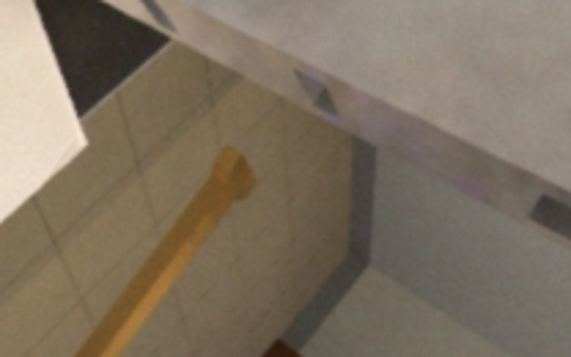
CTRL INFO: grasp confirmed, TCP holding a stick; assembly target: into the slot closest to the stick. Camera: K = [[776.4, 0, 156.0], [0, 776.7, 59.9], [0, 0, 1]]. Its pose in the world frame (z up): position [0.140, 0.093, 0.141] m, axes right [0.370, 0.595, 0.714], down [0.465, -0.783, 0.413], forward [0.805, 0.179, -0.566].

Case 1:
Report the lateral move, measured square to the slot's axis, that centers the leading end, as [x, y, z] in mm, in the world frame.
[1.9, 0.0, 2.7]
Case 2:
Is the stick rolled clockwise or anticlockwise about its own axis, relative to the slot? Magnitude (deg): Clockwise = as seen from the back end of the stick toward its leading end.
Clockwise, 1°
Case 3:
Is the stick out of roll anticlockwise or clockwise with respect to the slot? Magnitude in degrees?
Clockwise, 1°
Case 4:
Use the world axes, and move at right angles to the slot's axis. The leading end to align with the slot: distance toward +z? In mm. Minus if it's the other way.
2.7
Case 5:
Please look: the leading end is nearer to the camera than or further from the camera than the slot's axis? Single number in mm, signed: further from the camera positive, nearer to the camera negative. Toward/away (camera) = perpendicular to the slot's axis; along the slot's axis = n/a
-0.6
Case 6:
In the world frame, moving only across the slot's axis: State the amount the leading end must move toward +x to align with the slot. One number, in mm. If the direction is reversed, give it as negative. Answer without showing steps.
1.9
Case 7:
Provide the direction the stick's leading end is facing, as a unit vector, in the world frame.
[0.07, 1.00, -0.01]
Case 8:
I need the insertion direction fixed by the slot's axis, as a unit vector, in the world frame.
[0.00, 1.00, 0.00]
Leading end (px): (243, 163)
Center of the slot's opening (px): (318, 94)
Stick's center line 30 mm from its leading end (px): (117, 331)
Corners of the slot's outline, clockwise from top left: (291, 67), (324, 83), (342, 121), (312, 105)
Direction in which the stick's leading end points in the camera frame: [0.61, -0.75, 0.24]
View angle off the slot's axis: 75°
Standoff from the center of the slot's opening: 15.4 mm
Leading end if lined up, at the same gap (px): (260, 176)
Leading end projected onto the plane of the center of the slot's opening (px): (301, 81)
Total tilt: 4°
